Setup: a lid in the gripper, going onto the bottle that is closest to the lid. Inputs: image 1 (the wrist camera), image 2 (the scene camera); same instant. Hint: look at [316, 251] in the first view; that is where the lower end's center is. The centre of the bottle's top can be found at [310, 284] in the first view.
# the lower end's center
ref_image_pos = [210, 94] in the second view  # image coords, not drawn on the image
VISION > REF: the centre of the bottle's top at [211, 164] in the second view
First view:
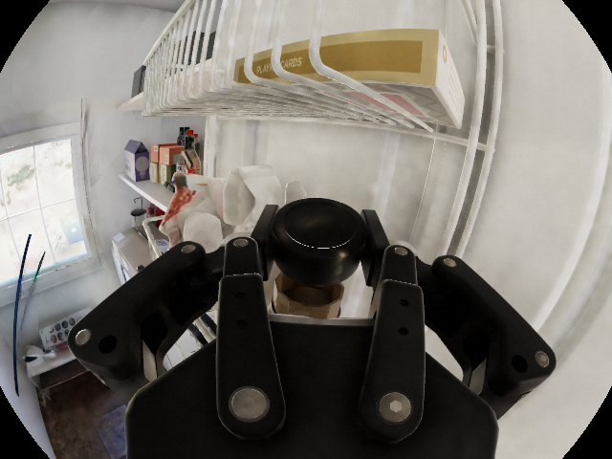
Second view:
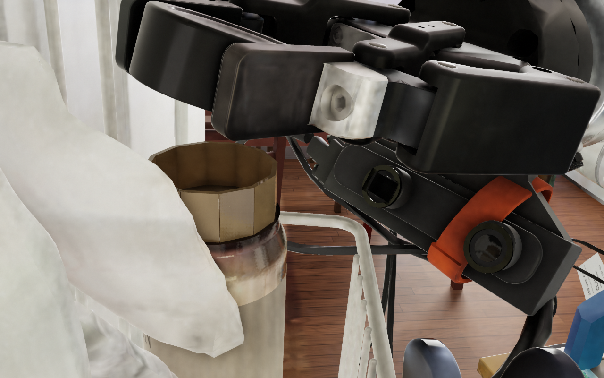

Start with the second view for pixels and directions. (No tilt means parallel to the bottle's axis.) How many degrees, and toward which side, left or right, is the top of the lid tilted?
17 degrees, right
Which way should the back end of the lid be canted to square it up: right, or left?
It should be canted left.
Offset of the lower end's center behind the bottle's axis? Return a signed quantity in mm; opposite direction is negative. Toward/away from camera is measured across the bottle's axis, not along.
0
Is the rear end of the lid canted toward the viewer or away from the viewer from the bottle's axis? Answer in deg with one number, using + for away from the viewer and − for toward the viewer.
+5
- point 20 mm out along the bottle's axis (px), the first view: [315, 252]
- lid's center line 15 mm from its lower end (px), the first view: [318, 228]
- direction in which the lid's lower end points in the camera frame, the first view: [-0.03, 0.77, 0.63]
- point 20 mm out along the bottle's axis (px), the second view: [211, 97]
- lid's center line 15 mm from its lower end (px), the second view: [225, 41]
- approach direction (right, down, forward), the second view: [-0.05, 0.91, 0.42]
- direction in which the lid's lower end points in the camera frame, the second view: [-0.32, 0.91, 0.28]
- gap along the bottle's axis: 21 mm
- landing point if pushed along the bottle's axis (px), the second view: [210, 163]
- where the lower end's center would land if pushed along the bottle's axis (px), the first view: [311, 284]
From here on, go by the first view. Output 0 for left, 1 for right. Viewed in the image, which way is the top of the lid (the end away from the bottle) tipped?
0
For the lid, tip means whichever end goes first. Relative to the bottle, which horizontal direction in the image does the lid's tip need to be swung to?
Left
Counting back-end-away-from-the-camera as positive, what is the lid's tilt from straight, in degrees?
-17 degrees
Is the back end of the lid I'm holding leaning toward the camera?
Yes.
